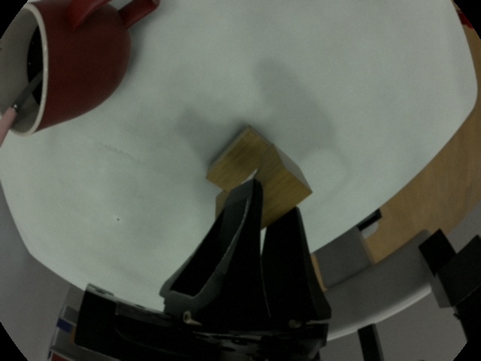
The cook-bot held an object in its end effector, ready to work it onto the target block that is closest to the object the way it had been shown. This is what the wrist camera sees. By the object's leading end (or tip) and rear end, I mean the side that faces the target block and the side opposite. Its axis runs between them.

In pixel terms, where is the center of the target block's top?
(238, 165)

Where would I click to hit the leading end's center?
(256, 182)

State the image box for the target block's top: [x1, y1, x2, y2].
[204, 129, 276, 194]

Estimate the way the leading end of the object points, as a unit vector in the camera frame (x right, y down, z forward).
[-0.08, -0.61, 0.79]

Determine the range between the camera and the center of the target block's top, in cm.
15.8 cm

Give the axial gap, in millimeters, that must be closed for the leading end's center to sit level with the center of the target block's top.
25 mm

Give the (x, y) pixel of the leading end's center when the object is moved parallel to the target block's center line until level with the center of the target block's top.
(254, 164)

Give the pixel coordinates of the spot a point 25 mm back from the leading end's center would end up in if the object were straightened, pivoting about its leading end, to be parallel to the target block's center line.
(259, 206)

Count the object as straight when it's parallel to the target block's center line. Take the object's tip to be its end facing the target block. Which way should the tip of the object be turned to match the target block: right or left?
Right

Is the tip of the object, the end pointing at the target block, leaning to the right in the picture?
No

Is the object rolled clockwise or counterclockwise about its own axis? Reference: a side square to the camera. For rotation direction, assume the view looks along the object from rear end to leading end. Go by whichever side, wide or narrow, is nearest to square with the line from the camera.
counterclockwise

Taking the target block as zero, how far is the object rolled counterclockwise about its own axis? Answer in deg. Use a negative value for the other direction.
-1

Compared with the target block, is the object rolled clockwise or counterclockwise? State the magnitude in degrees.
clockwise, 1 deg
